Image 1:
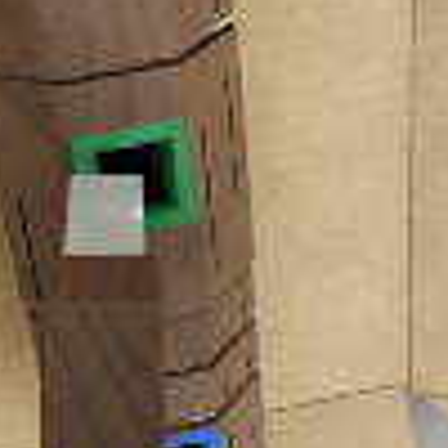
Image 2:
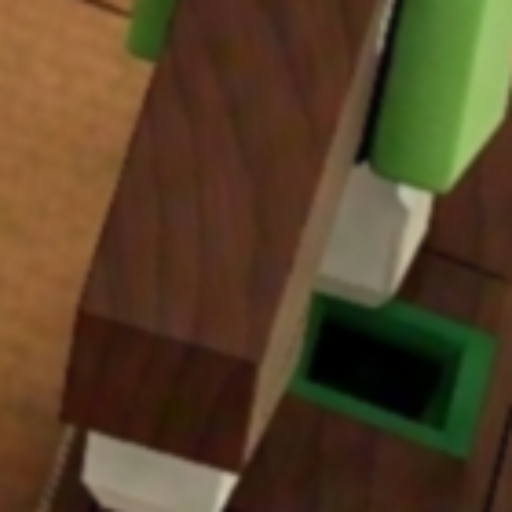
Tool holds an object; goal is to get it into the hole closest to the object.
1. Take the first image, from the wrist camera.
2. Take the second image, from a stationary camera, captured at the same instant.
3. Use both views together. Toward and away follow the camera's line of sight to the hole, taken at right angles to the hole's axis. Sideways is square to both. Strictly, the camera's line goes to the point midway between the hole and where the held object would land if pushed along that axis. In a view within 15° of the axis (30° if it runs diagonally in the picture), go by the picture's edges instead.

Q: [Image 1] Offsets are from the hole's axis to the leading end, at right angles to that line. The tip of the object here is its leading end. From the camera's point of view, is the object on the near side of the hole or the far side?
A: The near side.
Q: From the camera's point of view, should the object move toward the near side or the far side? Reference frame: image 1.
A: Toward the far side.
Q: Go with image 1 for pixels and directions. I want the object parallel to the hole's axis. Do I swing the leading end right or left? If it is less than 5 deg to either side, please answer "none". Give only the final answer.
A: Left
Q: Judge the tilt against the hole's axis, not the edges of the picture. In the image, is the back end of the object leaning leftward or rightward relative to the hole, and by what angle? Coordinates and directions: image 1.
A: Leftward, 10°
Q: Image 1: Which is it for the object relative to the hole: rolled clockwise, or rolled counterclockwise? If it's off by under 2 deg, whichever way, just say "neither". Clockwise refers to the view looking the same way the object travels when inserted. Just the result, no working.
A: Clockwise
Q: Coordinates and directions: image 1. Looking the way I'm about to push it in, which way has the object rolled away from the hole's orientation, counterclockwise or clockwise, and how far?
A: Clockwise, 6°.
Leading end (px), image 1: (106, 197)
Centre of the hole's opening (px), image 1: (135, 181)
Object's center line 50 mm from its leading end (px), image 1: (103, 374)
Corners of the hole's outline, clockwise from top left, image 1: (92, 153), (169, 138), (177, 208), (102, 222)
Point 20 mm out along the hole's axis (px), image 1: (158, 230)
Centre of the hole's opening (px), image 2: (380, 360)
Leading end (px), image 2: (345, 273)
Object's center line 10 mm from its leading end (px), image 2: (361, 189)
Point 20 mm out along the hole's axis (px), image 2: (451, 200)
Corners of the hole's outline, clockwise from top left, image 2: (324, 294), (459, 347), (438, 427), (300, 374)
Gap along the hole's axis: 7 mm
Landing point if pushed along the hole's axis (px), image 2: (321, 328)
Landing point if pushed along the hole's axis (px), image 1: (100, 181)
